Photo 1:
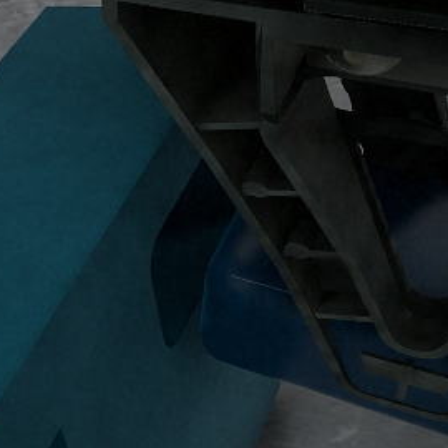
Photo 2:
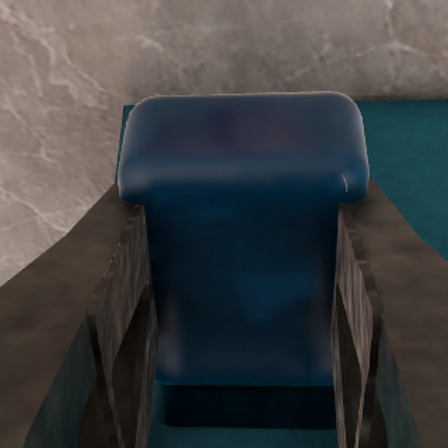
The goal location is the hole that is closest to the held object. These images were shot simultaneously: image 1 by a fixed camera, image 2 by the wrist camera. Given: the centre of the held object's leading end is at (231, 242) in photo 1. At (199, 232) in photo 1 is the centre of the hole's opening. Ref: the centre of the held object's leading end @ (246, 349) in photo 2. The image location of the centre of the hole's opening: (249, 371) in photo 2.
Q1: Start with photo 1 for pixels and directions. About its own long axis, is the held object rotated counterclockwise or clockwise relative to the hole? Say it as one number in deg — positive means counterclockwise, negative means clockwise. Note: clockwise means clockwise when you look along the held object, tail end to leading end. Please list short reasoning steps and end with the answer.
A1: Across its leading end, its midline runs from (196, 312) to (263, 179)
Matched to the hole, that would run from (196, 312) to (263, 180)
So it's rolled about 0°
So: 0
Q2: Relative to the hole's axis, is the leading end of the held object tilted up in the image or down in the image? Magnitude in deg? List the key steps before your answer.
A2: Leading end at (231, 242)
10 mm back along its center line: (294, 259)
If it were straight, that would be at (294, 251)
The difference has a component of 8.8 px down in the image
At about 6.38 px/mm, that's 8.8 / 6.38 = 1.4 mm
Its tail end leans asin(1.4 / 10) = 8° that way, so its leading end points up in the image
So: Up, 8 degrees
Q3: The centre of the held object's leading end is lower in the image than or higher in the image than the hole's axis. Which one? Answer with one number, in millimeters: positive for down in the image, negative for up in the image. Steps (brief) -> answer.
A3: Leading end at (231, 242), hole at (199, 232)
Gap along the axis ≈ 5.0 mm
Pushed straight in, it lands at (201, 238)
Its miss has a component of 5.2 px down in the image
Scale that way ≈ 6.11 px/mm
Offset = 5.2 / 6.11 = 0.9 mm
So: 0.9
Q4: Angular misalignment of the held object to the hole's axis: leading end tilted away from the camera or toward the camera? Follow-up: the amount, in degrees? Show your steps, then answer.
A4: Leading end at (231, 242)
10 mm back along its center line: (294, 259)
If it were straight, that would be at (294, 251)
The difference has a component of 2.1 px away from the camera
At about 1.62 px/mm, that's 2.1 / 1.62 = 1.3 mm
Its tail end leans asin(1.3 / 10) = 7° that way, so its leading end points toward the camera
So: Toward, 7 degrees
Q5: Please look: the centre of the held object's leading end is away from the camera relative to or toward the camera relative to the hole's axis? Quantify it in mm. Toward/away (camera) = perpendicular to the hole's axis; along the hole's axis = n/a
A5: Away, 1.5 mm
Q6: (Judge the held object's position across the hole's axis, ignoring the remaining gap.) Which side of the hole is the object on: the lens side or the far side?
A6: the far side
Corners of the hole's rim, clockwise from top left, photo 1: (229, 109), (242, 215), (167, 361), (146, 253)
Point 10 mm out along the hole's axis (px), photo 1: (260, 240)
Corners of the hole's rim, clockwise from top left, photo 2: (154, 317), (348, 318), (355, 430), (145, 426)
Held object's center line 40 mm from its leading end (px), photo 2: (242, 175)
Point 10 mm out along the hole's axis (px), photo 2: (249, 343)
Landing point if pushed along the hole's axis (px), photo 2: (247, 363)
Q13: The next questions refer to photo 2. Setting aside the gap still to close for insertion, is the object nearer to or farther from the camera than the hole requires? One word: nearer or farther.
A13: farther
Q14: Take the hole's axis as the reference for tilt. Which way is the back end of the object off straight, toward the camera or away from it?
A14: Away from the camera, by 11°.
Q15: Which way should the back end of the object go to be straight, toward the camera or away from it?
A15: Toward the camera, by 11°.
